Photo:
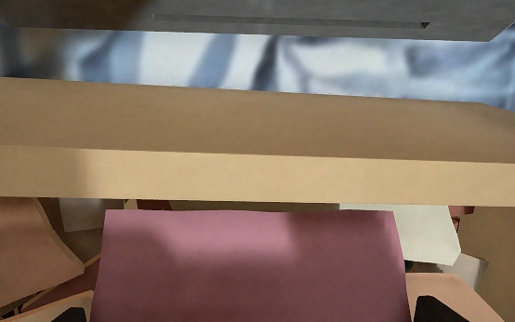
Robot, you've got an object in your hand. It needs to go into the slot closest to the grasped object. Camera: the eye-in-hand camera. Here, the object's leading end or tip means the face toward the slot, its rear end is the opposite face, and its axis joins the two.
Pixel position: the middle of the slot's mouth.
(290, 21)
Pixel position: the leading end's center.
(248, 211)
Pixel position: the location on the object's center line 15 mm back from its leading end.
(248, 274)
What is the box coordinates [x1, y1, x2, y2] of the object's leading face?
[105, 208, 392, 213]
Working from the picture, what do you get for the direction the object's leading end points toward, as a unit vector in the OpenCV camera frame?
[0.01, -0.90, 0.43]
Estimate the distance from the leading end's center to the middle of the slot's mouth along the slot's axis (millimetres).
48.2
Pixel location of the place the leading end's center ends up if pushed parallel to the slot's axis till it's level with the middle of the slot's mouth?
(252, 24)
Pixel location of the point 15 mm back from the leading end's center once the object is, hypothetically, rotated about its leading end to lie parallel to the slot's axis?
(246, 275)
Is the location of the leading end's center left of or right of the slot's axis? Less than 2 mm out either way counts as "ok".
Left
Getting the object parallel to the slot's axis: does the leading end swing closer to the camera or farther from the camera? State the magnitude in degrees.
14° closer
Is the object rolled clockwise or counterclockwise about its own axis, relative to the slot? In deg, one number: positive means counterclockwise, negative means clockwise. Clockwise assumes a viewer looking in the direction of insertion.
3
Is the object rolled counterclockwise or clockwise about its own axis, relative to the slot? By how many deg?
3° counterclockwise
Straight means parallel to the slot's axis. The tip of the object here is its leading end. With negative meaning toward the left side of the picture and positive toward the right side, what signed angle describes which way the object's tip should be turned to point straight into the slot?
+2°
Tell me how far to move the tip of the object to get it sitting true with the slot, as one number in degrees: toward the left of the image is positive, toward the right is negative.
-2°
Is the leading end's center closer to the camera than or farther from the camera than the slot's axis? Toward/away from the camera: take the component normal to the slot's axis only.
Farther
